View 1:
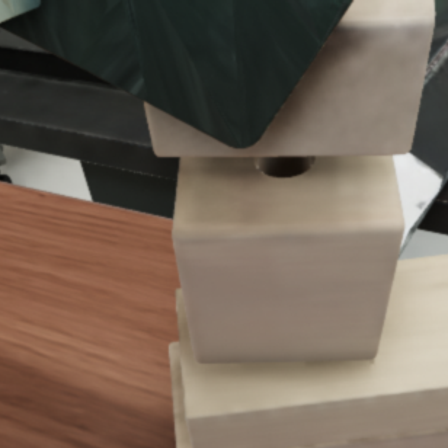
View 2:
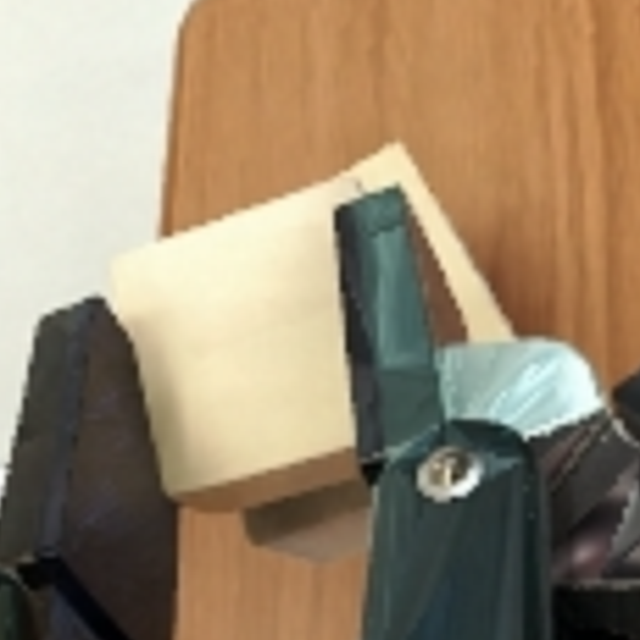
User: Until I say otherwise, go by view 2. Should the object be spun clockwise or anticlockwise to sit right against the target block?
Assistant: anticlockwise
